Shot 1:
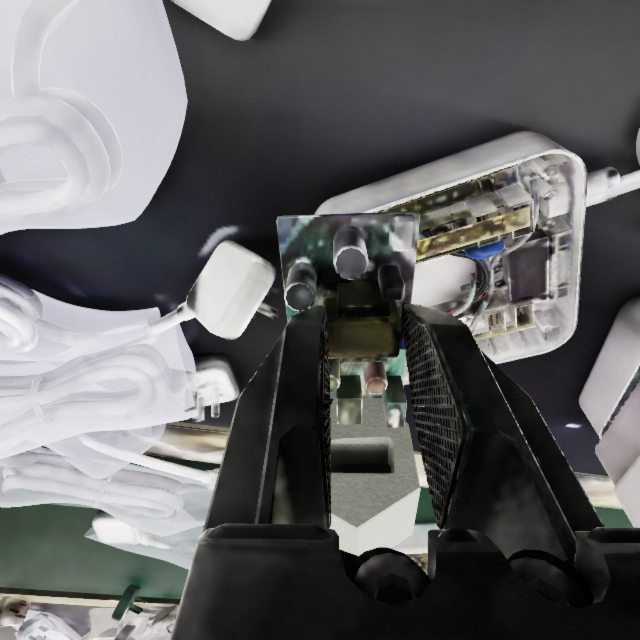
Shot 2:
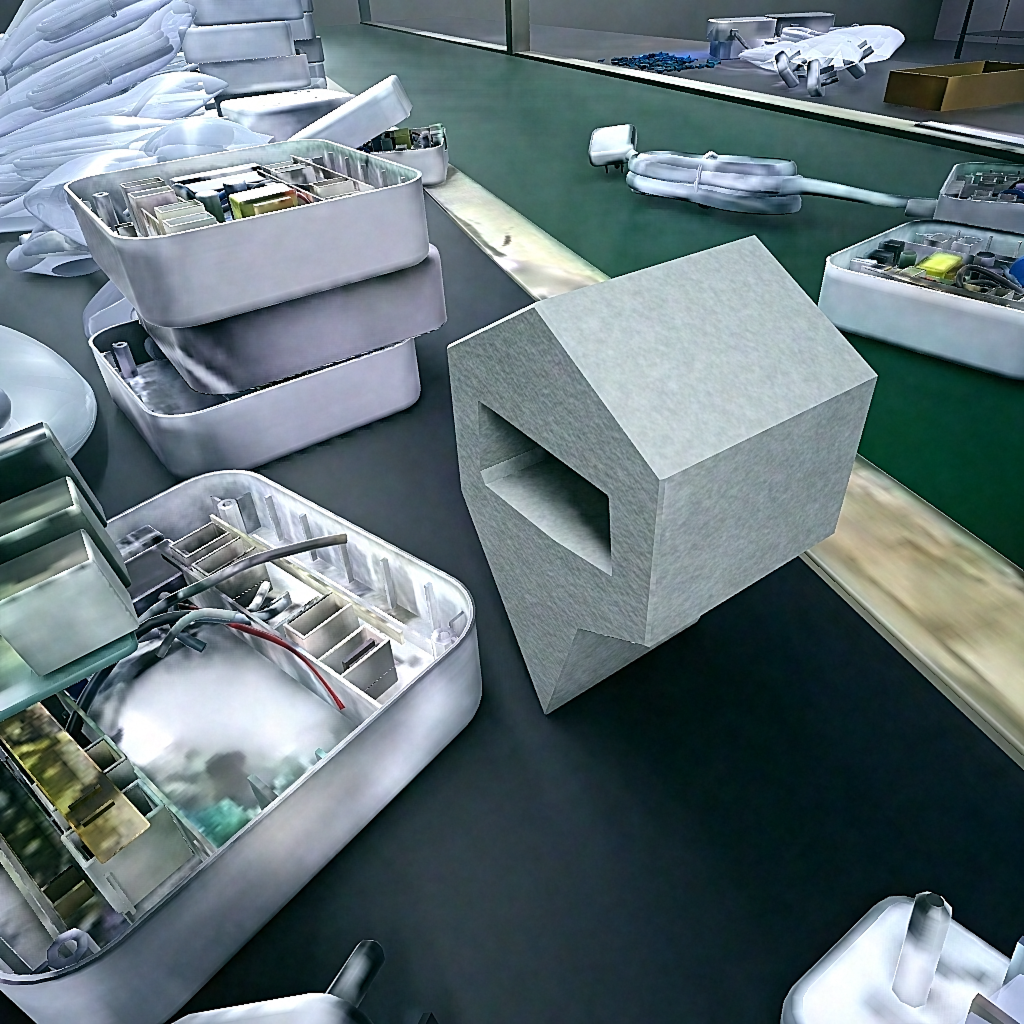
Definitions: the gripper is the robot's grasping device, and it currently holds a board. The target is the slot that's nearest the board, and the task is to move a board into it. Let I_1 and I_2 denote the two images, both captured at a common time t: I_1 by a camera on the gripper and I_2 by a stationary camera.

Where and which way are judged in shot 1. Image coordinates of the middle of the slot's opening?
[352, 455]
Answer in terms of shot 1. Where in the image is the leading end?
[349, 411]
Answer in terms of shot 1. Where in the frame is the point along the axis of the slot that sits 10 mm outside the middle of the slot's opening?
[352, 443]
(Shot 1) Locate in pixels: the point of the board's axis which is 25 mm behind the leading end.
[349, 349]
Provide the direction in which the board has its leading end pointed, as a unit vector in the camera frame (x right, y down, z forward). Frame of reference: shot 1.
[0.04, 0.84, 0.55]
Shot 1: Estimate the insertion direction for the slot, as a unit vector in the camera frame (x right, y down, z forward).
[0.08, 0.76, 0.64]
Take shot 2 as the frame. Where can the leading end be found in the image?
[98, 525]
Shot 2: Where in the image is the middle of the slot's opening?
[538, 486]
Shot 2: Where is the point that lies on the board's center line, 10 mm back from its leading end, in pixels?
[8, 565]
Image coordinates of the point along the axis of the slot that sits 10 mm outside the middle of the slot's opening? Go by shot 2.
[490, 507]
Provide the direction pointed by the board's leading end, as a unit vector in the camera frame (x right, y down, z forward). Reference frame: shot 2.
[0.83, -0.45, 0.34]
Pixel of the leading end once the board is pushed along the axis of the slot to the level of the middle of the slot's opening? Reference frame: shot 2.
[537, 368]
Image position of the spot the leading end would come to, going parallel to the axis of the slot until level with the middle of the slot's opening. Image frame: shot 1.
[354, 503]
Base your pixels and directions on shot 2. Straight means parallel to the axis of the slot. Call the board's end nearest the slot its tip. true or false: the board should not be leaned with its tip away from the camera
false
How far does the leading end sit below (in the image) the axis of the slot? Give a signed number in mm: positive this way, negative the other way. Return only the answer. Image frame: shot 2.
-17.8
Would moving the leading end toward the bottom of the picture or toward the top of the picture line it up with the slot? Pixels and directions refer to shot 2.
down
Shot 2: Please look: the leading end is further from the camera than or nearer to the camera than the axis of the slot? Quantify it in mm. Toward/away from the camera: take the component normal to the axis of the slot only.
13.6 mm nearer
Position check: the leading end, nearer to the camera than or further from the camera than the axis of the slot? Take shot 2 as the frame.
nearer
